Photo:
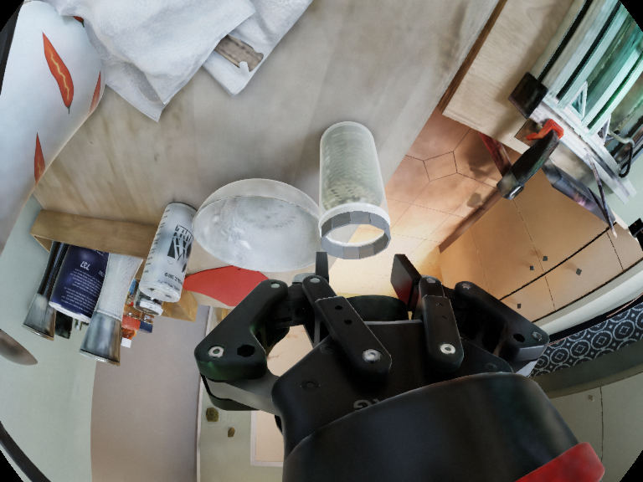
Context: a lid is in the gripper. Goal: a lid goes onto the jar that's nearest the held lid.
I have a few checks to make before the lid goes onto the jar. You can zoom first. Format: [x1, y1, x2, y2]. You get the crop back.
[290, 190, 450, 350]
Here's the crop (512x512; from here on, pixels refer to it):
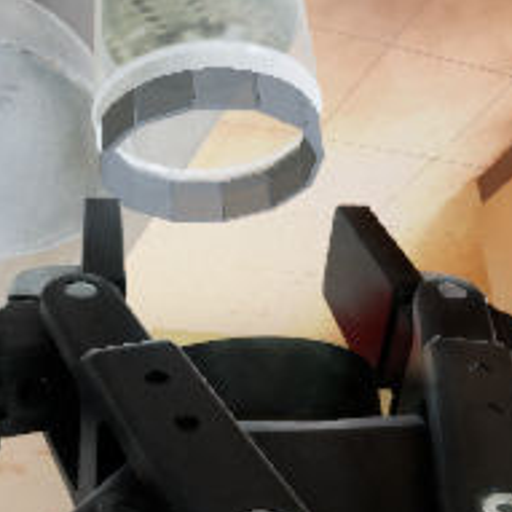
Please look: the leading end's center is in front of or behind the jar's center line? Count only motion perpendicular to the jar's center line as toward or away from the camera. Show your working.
Leading end at [239, 399], jar at [211, 170]
Gap along the axis ≈ 43.9 mm
Pushed straight on, it lands at [225, 189]
Its miss has a component of 20.6 px away from the viewer
Scale that way ≈ 2.54 px/mm
Offset = 20.6 / 2.54 = 8.1 mm
Answer: behind
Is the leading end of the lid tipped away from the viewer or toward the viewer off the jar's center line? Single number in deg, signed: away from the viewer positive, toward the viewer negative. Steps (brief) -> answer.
If it were straight, the lid would be seen about 74° from end-on
It's seen about 67° from end-on
Its back end leans 74 - 67 = 7° toward the viewer, so its leading end points away from the viewer
Answer: 7
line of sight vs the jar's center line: 59°
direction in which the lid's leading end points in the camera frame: [0.01, -0.77, 0.63]
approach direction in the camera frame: [0.00, -0.85, 0.53]
